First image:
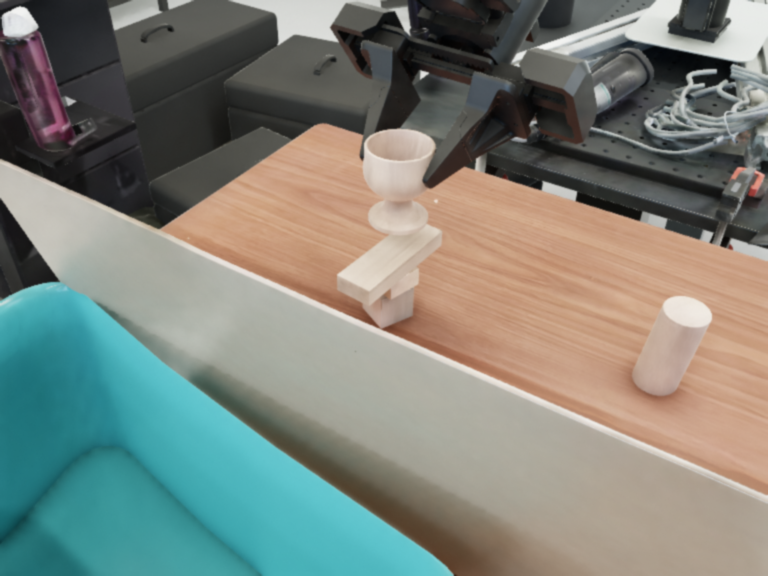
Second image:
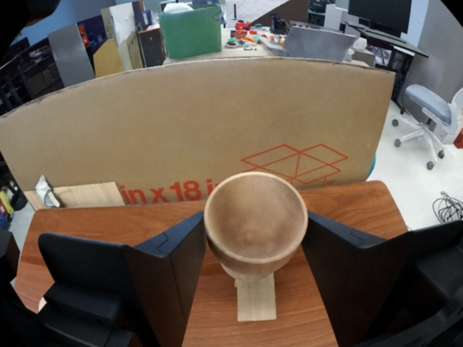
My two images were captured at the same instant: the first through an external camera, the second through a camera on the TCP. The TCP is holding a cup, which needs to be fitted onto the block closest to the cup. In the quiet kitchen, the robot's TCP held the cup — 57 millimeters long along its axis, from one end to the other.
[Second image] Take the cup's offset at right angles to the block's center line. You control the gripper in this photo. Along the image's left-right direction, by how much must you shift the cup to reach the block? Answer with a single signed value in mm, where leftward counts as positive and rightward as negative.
-6.1 mm
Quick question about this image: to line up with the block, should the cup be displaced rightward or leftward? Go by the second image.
It should be displaced rightward.
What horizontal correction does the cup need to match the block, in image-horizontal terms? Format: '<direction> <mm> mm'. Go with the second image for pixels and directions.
right 6.1 mm
